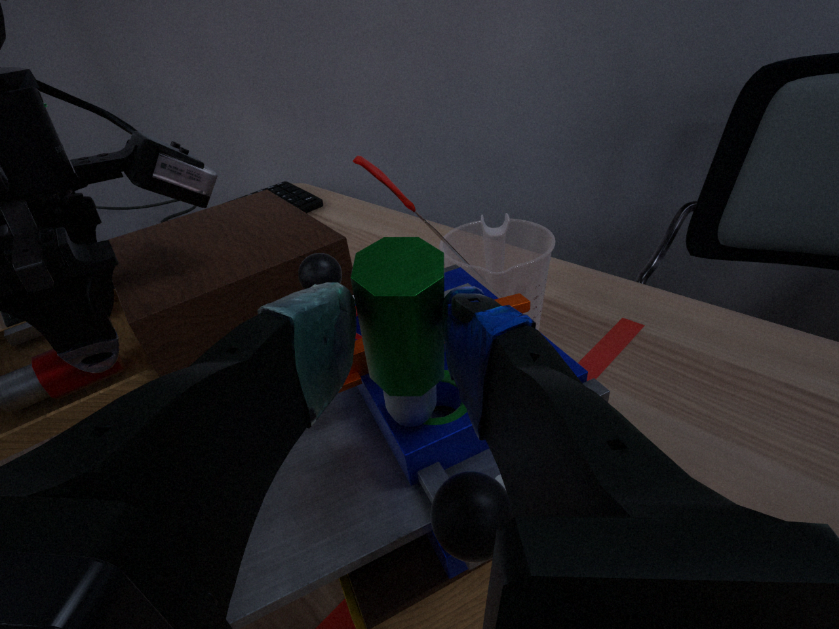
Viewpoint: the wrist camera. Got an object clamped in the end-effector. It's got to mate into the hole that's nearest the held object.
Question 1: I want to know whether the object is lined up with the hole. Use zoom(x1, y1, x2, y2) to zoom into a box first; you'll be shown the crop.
zoom(280, 210, 610, 540)
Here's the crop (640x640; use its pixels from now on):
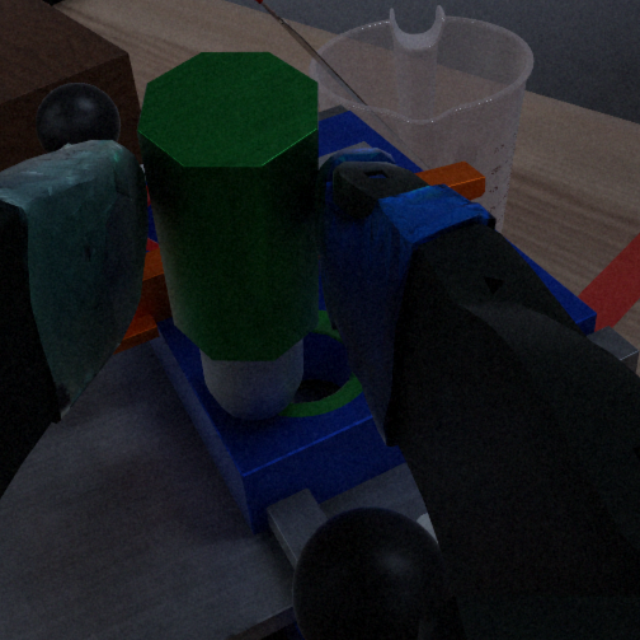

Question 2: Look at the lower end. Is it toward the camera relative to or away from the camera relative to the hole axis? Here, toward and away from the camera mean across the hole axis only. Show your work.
Lower end at x=255, y=384, hole at x=302, y=359
Gap along the axis ≈ 2.0 mm
Pushed straight in, it lands at x=256, y=392
Its miss has a component of 26.0 px toward the camera
Scale that way ≈ 4.08 px/mm
Offset = 26.0 / 4.08 = 6.4 mm
Answer: Toward

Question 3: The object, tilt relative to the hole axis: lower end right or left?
Left

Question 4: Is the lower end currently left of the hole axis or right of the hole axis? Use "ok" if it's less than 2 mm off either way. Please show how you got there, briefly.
Lower end at x=255, y=384, hole at x=302, y=359
Gap along the axis ≈ 2.0 mm
Pushed straight in, it lands at x=256, y=392
Its miss has a component of 49.9 px left
Scale that way ≈ 5.59 px/mm
Offset = 49.9 / 5.59 = 8.9 mm
Answer: Left

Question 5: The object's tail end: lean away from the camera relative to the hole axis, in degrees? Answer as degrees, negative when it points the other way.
-11

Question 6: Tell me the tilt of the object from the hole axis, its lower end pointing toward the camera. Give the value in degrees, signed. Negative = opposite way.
-11

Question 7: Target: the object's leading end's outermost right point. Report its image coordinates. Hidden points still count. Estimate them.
x=297, y=379

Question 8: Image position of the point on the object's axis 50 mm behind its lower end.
x=236, y=181

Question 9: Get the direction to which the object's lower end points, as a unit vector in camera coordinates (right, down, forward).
[0.04, 0.69, 0.72]

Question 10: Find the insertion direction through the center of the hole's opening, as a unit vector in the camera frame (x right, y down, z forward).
[0.11, 0.81, 0.57]

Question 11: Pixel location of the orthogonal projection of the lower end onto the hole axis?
x=301, y=351
